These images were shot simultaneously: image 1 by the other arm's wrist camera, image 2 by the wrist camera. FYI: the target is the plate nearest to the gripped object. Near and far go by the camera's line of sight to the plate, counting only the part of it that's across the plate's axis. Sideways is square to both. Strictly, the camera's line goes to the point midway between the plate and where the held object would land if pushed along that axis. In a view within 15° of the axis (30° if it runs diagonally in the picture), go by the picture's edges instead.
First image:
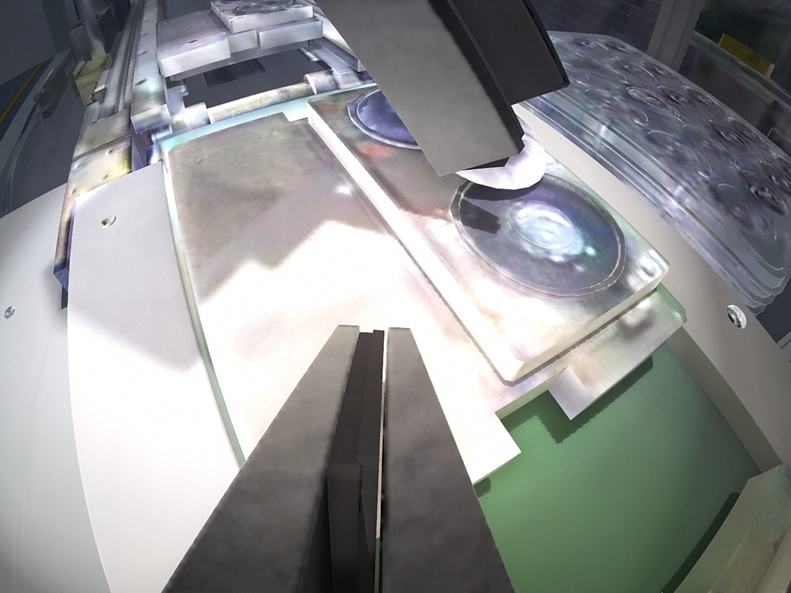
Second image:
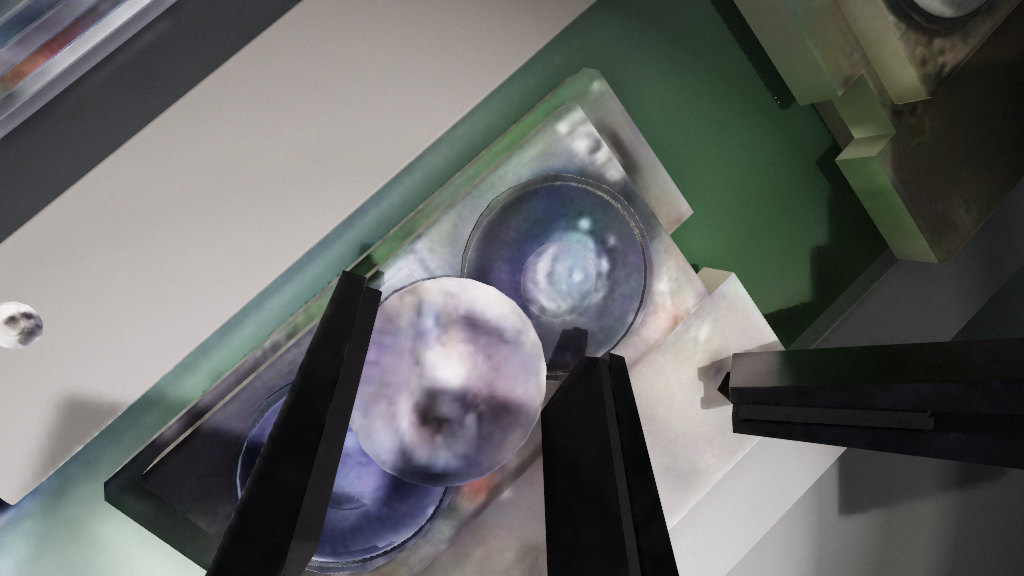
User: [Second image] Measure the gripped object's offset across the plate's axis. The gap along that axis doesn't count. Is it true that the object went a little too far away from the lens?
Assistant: No
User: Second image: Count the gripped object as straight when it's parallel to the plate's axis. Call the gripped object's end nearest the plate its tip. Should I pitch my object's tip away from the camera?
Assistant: No.
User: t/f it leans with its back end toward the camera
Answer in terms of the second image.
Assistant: true
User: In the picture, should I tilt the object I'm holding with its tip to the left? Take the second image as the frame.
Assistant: No
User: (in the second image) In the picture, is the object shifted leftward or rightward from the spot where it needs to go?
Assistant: It's shifted leftward.
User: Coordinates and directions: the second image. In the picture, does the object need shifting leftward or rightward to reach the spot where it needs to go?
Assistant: It needs shifting rightward.
